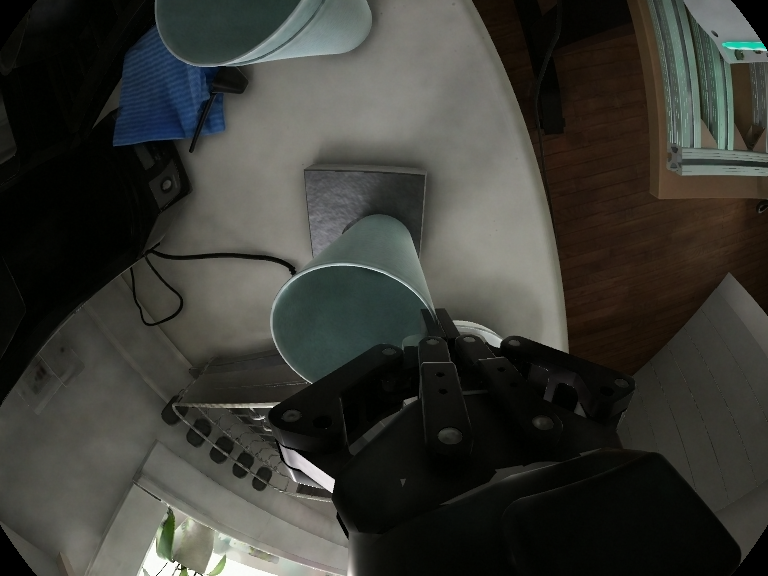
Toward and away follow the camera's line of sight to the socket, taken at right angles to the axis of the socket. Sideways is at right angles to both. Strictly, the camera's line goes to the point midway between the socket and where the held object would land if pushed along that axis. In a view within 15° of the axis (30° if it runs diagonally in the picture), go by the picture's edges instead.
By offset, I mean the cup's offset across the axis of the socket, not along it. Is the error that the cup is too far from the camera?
No
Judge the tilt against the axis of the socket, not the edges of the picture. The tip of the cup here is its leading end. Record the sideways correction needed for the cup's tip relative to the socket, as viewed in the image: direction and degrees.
Right, 2.9°
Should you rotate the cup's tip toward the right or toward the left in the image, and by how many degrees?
Toward the right, 2.9°
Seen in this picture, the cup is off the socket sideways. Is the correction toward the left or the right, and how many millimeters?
Toward the left, 5 mm
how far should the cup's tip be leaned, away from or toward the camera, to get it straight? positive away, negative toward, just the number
-7.1°
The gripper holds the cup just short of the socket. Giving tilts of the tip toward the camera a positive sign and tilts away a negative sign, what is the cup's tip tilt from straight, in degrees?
-7.1°
